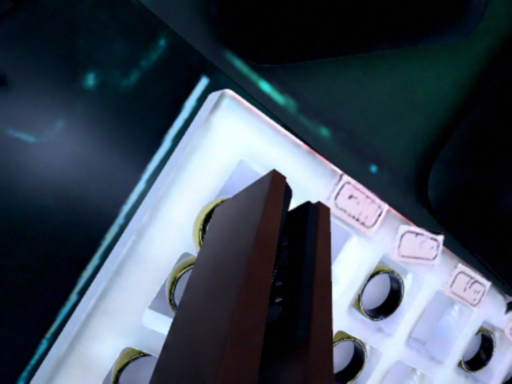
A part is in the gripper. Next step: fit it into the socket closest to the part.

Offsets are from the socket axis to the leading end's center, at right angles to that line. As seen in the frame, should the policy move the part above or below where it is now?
Above

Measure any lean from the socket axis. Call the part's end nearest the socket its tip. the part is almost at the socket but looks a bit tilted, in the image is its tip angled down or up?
its tip is angled down.

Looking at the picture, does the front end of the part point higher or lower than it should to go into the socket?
lower

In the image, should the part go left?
No

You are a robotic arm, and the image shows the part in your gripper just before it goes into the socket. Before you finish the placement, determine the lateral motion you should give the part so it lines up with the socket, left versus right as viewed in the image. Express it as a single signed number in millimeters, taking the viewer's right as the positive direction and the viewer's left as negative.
+10 mm

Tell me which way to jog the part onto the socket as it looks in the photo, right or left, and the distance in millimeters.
Right, 10 millimeters

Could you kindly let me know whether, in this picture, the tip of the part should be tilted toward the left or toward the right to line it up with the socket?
The tip should be tilted toward the right.

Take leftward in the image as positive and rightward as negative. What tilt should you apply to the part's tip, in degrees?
-8°

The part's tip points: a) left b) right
a
